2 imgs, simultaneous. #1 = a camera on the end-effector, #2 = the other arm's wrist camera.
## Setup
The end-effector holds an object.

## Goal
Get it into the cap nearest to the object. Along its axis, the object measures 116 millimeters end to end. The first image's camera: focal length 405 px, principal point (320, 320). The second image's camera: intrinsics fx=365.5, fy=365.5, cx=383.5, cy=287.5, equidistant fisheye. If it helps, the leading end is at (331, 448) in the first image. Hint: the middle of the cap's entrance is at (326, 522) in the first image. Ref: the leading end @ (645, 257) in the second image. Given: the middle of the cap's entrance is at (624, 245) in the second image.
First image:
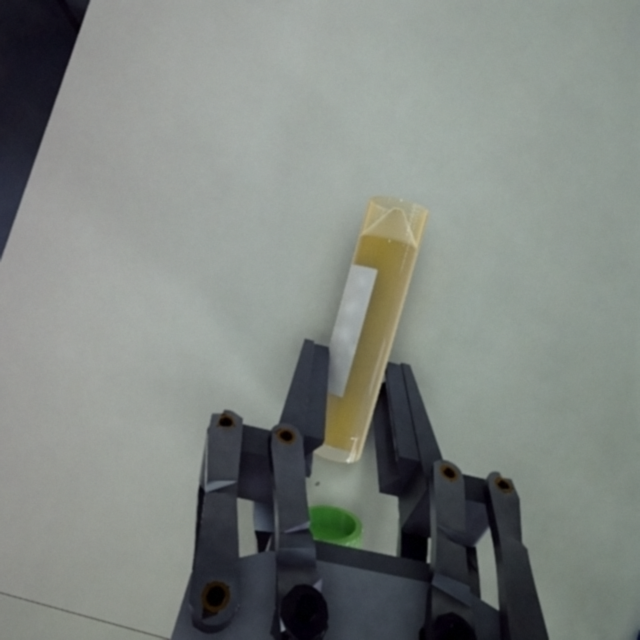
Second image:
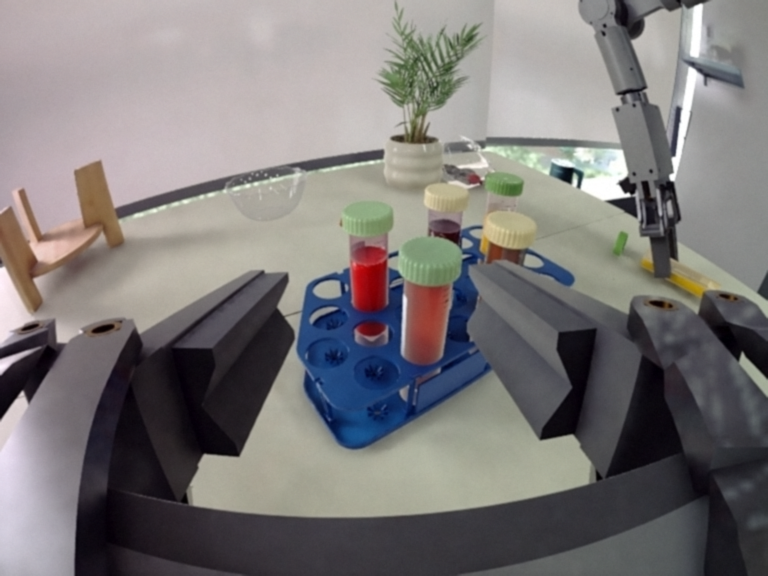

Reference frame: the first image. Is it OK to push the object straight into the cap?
No. Swing the object's back end 11.4° left and 3.3° away from the camera, pivoting on its leading end. Shift the object 2 mm toward the camera. Then guide it straight in.

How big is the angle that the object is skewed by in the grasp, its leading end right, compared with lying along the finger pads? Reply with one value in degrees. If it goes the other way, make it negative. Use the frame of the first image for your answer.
0.1
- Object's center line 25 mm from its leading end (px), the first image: (345, 398)
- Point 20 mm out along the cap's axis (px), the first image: (328, 480)
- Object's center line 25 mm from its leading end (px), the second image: (660, 264)
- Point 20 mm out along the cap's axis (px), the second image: (636, 251)
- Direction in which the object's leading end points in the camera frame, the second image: [-0.55, -0.43, 0.71]
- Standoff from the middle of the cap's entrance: 35 mm
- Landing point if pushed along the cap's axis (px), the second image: (623, 246)
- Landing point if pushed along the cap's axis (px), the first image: (327, 520)

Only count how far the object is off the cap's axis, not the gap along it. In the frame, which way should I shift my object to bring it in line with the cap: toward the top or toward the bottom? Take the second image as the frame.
top

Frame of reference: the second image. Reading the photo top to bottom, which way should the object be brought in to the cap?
Toward the top
